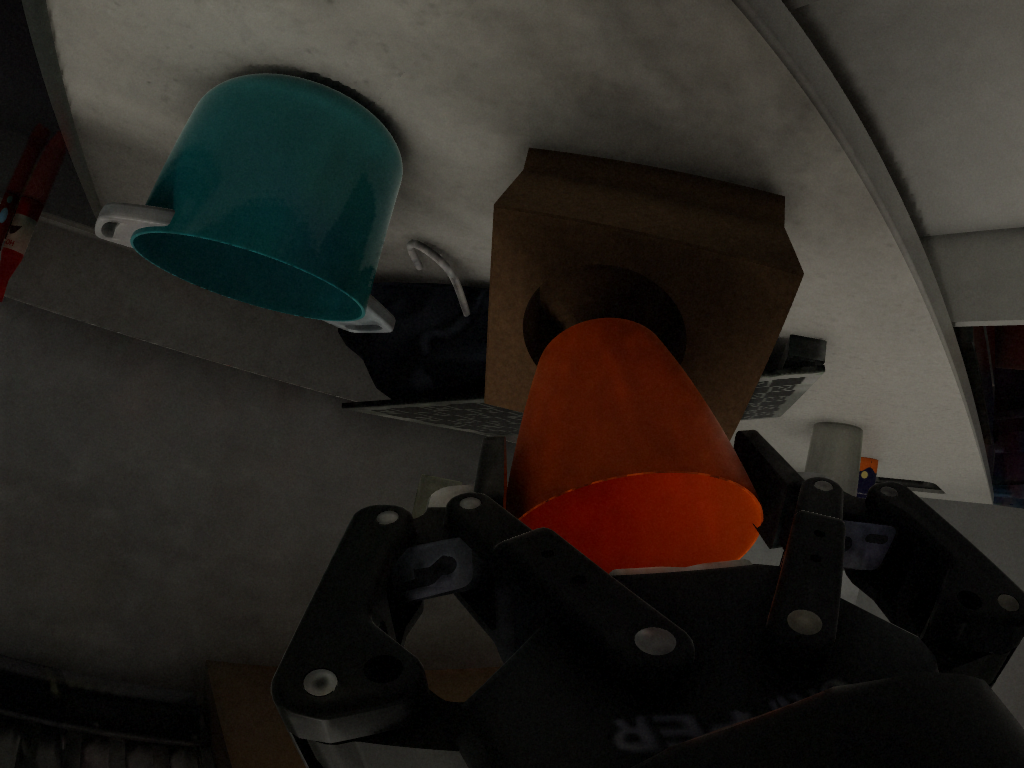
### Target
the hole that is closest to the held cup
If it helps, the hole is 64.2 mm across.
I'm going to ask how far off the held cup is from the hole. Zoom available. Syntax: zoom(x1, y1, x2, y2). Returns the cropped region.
zoom(380, 90, 870, 580)
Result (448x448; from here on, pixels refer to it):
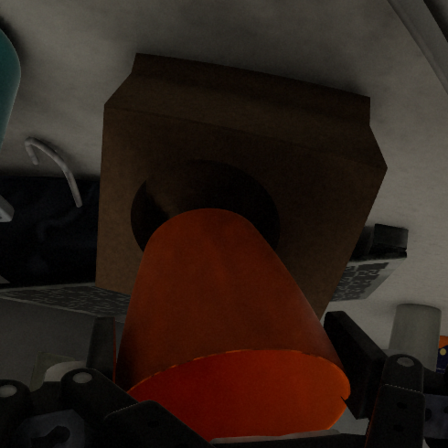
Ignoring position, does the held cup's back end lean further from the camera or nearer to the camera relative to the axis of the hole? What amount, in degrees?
1° further
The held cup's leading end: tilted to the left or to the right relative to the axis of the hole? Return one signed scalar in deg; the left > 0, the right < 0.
16
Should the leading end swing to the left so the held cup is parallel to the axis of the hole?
No
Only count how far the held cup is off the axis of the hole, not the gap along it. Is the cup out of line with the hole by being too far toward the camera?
No
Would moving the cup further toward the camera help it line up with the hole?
Yes
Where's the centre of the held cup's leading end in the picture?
(203, 255)
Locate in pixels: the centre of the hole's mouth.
(204, 227)
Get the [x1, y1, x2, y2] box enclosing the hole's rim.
[130, 159, 280, 285]
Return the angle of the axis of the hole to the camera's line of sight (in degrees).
35
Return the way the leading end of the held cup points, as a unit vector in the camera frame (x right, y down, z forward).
[0.00, -0.68, 0.73]
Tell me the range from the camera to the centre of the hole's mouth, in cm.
20.7 cm
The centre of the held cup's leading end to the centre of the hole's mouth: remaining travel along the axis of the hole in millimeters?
7 mm
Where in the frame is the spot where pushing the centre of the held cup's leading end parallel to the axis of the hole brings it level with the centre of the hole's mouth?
(205, 245)
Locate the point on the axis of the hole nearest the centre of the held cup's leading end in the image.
(202, 237)
